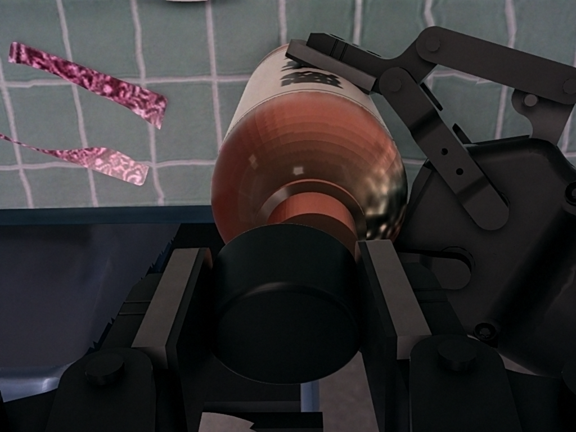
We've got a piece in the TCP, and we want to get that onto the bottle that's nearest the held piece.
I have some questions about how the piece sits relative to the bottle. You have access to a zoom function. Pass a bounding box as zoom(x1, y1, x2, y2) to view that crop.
zoom(100, 70, 390, 360)
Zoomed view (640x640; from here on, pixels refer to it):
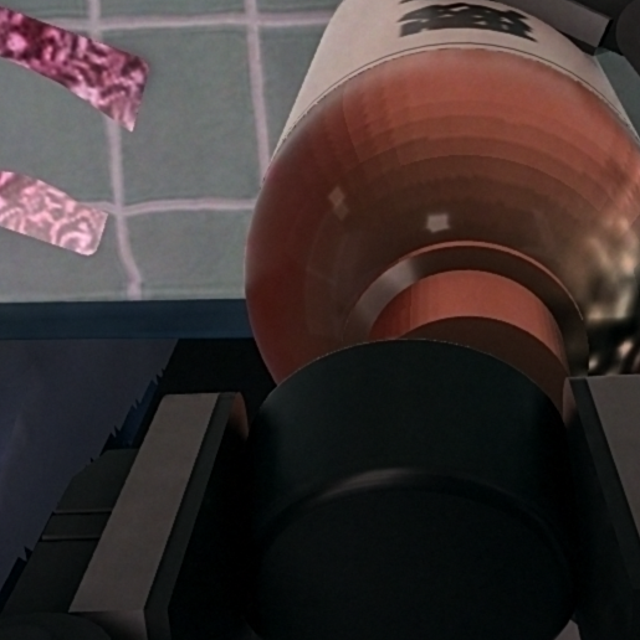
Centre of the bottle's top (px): (467, 416)
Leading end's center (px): (408, 461)
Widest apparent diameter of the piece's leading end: 324 px
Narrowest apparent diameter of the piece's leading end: 230 px
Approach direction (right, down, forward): [0.02, -0.40, 0.92]
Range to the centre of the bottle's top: 14.8 cm
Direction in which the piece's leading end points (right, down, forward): [-0.01, -0.62, 0.78]
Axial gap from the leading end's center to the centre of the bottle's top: 24.1 mm
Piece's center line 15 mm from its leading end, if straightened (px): (404, 550)
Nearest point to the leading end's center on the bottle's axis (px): (472, 531)
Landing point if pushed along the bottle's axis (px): (412, 353)

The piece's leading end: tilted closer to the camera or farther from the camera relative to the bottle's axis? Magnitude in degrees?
Closer, 15°

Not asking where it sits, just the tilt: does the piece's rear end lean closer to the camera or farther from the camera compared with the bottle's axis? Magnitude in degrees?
Farther, 15°

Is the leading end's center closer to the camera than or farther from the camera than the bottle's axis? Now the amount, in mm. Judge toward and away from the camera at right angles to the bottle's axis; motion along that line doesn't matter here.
Closer, 7.9 mm

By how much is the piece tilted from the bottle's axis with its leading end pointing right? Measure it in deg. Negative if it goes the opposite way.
-1

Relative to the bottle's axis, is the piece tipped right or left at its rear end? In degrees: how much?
Right, 1°

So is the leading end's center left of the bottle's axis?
Yes

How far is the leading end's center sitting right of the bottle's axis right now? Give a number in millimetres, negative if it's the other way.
-6.2
